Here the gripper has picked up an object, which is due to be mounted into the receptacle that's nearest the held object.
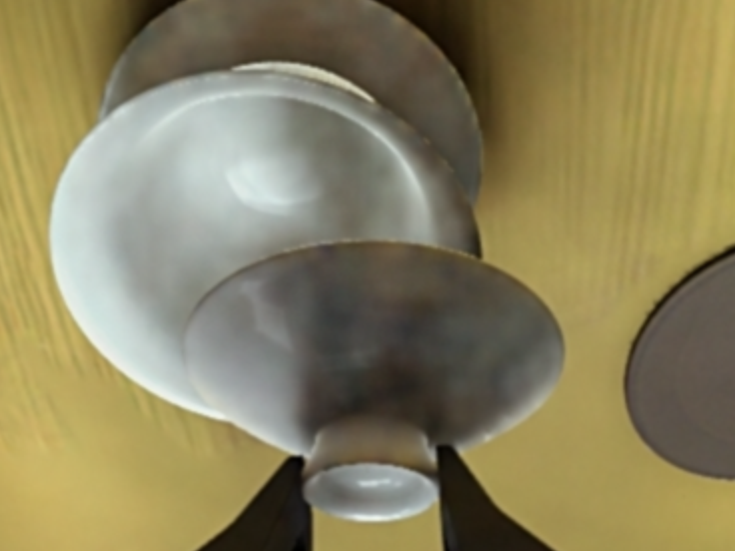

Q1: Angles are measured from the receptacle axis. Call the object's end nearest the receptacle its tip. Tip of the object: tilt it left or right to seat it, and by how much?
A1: Right by 3.9°
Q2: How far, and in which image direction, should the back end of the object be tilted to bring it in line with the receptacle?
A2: 3.9° to the left
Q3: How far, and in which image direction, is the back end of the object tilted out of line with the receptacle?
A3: 3.9° to the right
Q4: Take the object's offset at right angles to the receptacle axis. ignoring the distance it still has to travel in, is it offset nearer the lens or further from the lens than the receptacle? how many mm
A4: further from the lens, 8.9 mm
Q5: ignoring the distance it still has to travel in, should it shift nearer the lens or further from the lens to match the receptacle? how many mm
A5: nearer the lens, 8.9 mm
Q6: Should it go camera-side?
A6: Yes.
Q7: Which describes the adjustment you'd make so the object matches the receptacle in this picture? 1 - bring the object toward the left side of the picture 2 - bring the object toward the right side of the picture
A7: 1
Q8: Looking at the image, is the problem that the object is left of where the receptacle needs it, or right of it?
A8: It's right of it.
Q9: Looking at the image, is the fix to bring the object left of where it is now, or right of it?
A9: The fix is to bring it left.
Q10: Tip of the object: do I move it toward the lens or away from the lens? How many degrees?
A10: Away from the lens, 14.4°
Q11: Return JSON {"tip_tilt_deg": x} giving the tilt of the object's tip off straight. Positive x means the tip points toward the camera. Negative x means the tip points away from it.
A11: {"tip_tilt_deg": 14.4}
